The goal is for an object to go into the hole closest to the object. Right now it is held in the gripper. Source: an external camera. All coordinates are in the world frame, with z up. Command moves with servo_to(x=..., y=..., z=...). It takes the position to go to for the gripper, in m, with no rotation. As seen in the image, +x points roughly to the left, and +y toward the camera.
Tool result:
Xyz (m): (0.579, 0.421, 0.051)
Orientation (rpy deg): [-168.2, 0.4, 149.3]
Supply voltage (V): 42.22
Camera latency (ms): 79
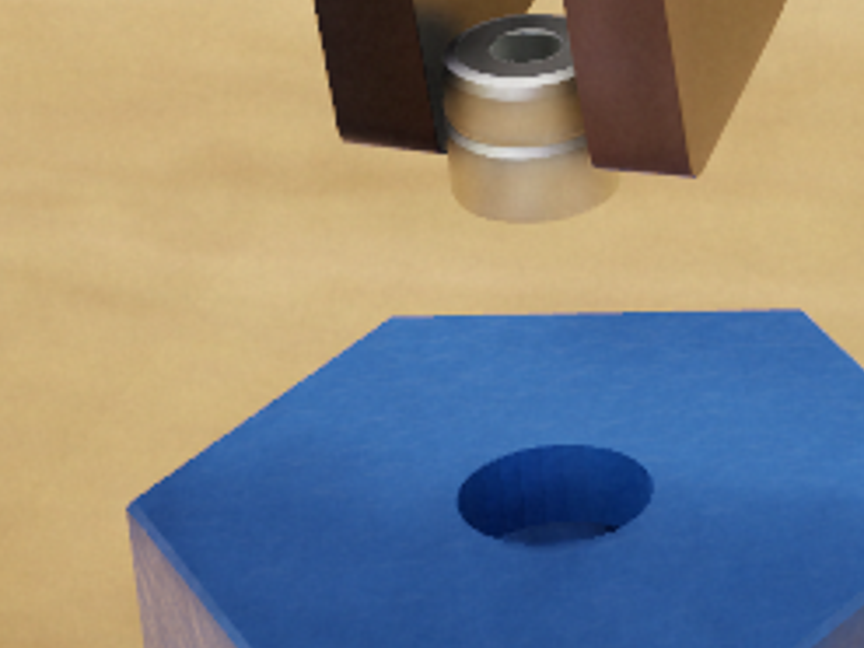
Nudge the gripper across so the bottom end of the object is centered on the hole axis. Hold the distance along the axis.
servo_to(x=0.579, y=0.418, z=0.051)

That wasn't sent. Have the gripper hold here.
servo_to(x=0.579, y=0.421, z=0.051)
